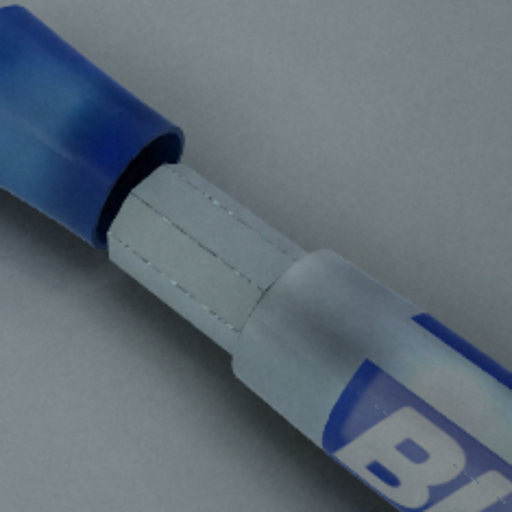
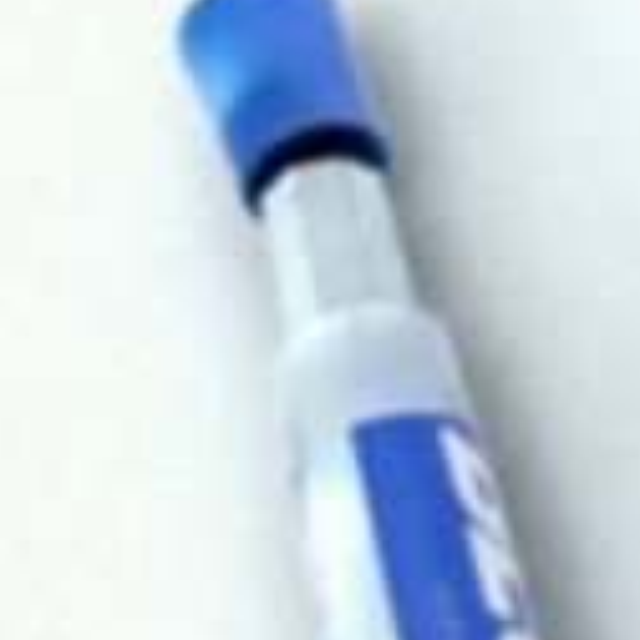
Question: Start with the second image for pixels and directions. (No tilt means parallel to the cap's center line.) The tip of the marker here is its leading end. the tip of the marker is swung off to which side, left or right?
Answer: right
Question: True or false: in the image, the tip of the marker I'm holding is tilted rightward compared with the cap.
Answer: True
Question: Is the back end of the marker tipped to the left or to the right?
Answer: left
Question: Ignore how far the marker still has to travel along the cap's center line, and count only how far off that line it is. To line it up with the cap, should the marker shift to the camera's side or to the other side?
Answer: the camera's side
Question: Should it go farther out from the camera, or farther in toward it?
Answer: Farther in toward the camera, 1.5 mm.
